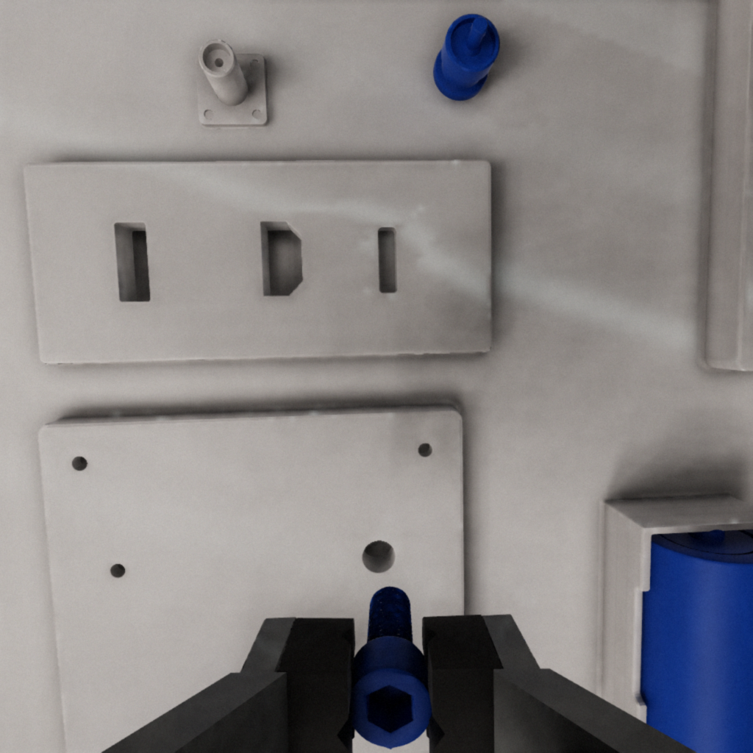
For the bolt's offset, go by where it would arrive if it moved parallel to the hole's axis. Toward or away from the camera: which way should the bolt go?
Away from the camera
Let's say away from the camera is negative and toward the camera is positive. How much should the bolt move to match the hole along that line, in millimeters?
-6.3 mm
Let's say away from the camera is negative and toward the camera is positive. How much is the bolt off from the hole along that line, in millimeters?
+6.3 mm
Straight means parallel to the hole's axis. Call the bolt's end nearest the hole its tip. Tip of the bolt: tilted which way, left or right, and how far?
5° to the right
